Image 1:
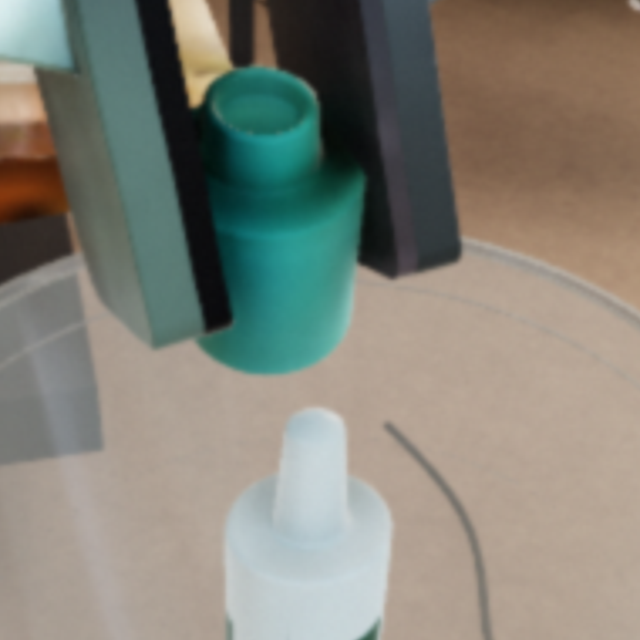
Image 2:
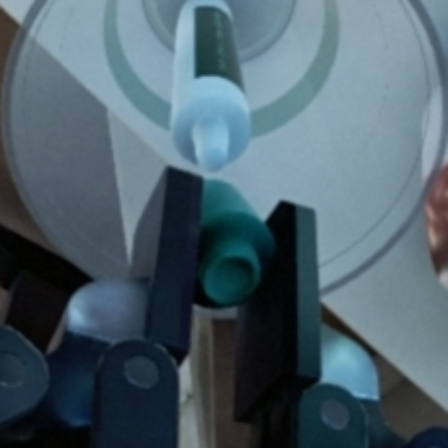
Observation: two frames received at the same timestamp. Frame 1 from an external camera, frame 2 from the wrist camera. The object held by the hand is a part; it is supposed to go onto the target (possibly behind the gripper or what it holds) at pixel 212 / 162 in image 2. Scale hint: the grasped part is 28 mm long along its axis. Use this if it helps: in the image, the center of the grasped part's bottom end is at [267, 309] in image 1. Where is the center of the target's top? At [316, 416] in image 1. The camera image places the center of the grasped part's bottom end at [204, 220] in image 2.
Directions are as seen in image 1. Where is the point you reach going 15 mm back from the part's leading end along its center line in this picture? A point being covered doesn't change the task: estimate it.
[264, 205]
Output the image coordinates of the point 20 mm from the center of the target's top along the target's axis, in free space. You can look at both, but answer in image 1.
[325, 255]
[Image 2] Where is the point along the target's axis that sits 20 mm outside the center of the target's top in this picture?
[212, 210]
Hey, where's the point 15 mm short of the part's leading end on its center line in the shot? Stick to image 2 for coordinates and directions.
[218, 249]
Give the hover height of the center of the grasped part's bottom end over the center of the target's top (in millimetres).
8
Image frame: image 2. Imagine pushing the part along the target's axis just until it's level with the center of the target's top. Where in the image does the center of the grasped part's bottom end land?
[204, 201]
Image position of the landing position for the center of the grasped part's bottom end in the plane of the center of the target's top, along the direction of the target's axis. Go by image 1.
[265, 369]
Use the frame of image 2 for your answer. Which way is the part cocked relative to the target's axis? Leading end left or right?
Left
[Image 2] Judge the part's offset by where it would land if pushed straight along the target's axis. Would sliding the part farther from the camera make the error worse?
Yes
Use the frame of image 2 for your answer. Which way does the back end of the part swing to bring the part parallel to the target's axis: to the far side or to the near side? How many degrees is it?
8° to the far side
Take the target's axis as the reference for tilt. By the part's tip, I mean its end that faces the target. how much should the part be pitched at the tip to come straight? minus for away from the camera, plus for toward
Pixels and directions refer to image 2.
+8°
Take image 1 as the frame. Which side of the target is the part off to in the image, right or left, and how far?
Left, 5 mm
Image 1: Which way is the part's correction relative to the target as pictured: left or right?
Right
